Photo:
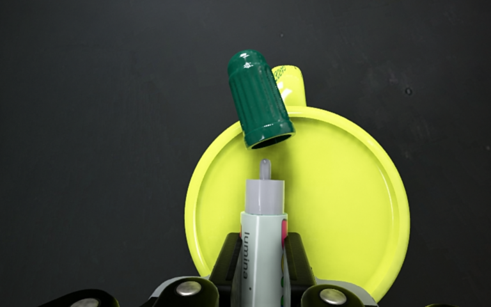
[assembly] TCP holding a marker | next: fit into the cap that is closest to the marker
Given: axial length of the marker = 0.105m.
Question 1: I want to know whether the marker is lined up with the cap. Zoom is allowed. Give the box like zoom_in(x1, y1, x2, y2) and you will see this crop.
zoom_in(160, 87, 380, 307)
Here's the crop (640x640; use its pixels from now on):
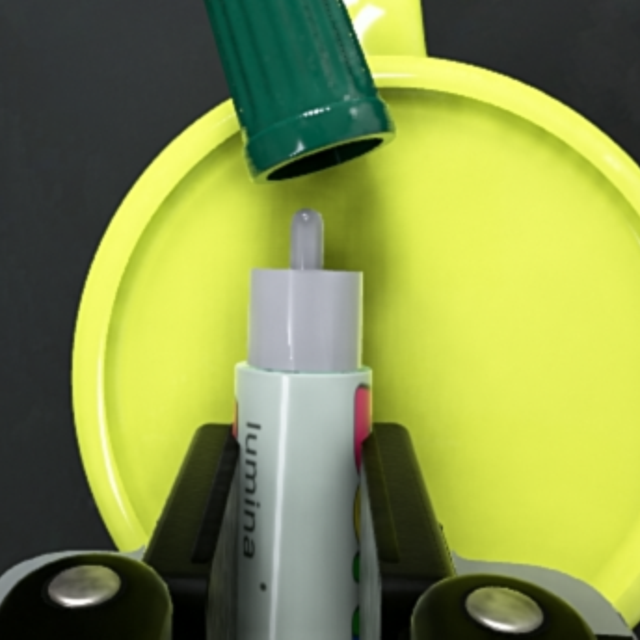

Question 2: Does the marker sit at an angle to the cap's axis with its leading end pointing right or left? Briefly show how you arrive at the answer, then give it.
Leading end at [307, 208]
30 mm back along its center line: [303, 463]
If it were straight, that would be at [386, 454]
The difference has a component of 82.8 px left
At about 8.59 px/mm, that's 82.8 / 8.59 = 9.6 mm
Its tail end leans asin(9.6 / 30) = 19° that way, so its leading end points right
Answer: right

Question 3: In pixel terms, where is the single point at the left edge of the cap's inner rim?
[265, 179]

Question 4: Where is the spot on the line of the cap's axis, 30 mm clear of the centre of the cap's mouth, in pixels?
[404, 403]

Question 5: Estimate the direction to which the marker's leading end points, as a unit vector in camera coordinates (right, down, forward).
[0.02, -0.99, 0.11]

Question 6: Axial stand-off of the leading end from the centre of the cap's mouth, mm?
4.9 mm

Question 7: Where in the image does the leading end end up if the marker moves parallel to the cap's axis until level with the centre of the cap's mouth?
[295, 170]

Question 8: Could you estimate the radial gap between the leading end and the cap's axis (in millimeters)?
3.8 mm
